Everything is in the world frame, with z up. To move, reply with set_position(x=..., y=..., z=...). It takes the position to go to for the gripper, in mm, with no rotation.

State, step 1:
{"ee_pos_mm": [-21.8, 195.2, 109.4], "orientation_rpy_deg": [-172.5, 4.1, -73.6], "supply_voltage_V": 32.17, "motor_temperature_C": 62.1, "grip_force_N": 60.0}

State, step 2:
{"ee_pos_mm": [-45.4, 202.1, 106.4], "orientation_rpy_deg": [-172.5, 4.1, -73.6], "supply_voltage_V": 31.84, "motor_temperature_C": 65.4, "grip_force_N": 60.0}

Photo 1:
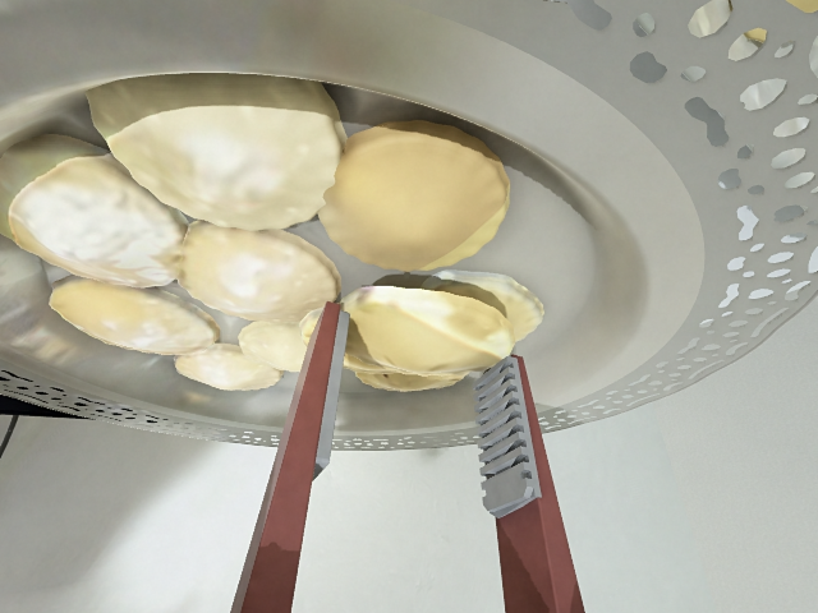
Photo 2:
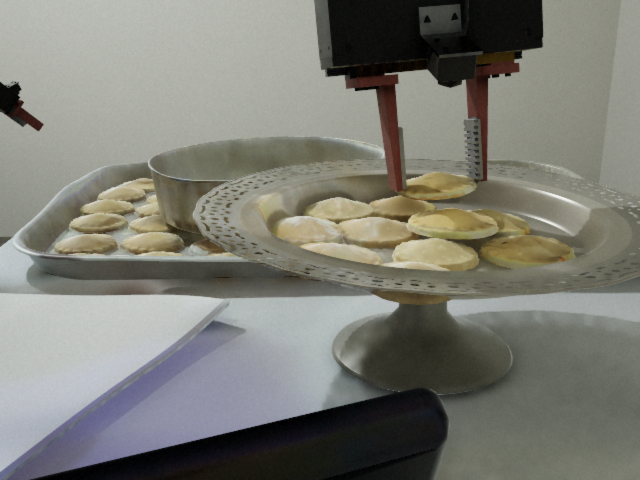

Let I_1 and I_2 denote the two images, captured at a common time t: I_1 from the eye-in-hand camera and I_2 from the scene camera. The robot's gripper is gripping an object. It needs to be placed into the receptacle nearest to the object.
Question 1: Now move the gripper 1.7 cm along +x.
set_position(x=-28.4, y=202.1, z=106.4)
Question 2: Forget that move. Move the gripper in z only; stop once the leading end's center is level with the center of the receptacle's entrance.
set_position(x=-45.4, y=202.1, z=102.1)
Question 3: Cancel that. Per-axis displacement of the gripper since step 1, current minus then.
[-23.6, 6.9, -3.0]
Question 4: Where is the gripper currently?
[-45.4, 202.1, 106.4]
